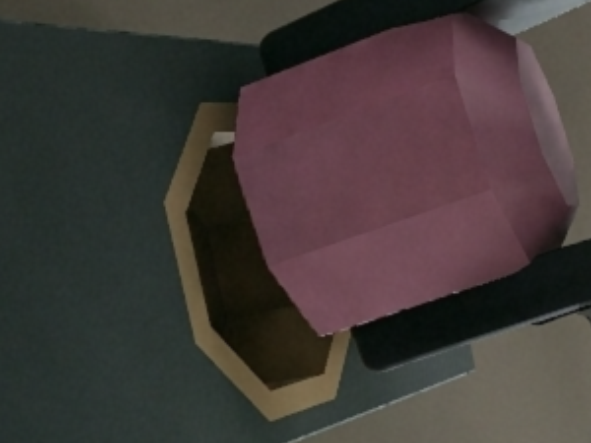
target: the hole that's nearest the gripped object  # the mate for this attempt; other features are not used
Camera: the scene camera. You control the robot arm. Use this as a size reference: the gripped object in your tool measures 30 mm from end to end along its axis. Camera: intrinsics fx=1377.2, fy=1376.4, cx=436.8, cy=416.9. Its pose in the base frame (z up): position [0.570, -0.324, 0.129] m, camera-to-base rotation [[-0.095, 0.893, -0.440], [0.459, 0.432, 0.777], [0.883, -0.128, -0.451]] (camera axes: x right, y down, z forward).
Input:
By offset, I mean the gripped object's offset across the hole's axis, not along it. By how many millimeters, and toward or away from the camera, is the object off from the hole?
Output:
1.8 mm toward the camera.
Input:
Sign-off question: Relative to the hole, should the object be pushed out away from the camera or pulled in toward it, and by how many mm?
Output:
Out away from the camera, 1.8 mm
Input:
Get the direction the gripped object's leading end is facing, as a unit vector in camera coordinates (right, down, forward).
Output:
[-0.92, 0.27, 0.30]
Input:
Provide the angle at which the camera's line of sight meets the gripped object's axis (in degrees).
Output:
70 degrees
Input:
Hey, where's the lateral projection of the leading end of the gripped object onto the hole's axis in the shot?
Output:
x=314, y=249
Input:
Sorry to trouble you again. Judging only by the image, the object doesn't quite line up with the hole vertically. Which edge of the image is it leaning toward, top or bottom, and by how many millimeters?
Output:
Top, 4.3 mm
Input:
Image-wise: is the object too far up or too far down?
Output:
Too far up
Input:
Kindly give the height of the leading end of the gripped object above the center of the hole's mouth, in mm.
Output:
5.9 mm
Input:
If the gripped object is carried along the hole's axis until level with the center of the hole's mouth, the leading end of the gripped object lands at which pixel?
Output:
x=254, y=223
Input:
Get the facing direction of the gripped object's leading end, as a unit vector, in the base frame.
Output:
[0.20, -0.07, -0.98]
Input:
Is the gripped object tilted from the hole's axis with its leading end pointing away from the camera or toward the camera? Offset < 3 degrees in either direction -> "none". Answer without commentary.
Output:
toward
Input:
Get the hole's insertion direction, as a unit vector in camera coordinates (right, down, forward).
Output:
[-0.88, 0.13, 0.45]
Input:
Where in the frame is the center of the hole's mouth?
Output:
x=271, y=258
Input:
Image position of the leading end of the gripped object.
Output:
x=297, y=213
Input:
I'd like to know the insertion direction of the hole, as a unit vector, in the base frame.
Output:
[0.00, 0.00, -1.00]
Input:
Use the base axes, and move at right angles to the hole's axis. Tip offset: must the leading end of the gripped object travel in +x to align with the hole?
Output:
yes
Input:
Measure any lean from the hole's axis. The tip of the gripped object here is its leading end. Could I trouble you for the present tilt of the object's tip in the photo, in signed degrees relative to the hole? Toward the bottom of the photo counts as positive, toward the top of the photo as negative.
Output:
+6°
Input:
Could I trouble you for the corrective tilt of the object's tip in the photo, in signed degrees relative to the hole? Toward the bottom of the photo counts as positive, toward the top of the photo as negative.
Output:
-6°
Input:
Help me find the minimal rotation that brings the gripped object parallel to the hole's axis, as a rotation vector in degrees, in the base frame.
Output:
[4, 12, 0]
